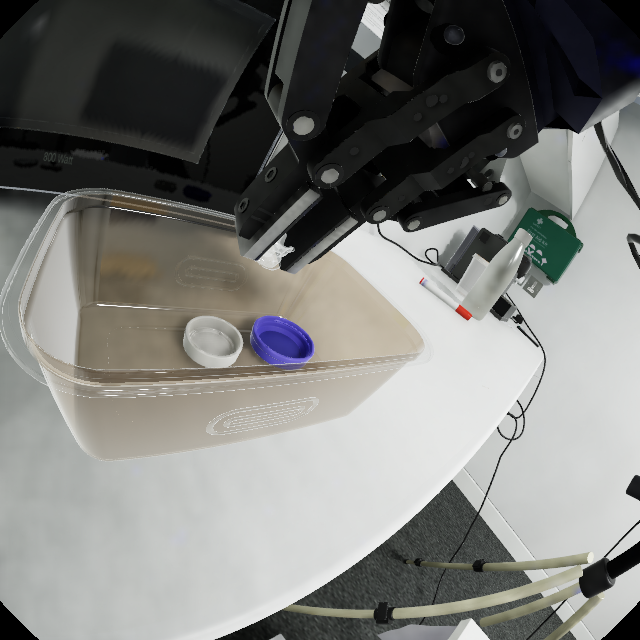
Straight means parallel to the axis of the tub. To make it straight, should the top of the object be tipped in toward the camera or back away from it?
It should be tipped 5 degrees back away from the camera.

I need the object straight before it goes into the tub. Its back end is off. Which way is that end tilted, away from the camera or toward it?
Toward the camera.

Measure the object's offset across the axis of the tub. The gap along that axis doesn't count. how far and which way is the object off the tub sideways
2 mm left

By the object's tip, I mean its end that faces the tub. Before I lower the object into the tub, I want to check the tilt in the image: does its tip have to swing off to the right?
Yes

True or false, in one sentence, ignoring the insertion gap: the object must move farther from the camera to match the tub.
False, it must not move farther from the camera.
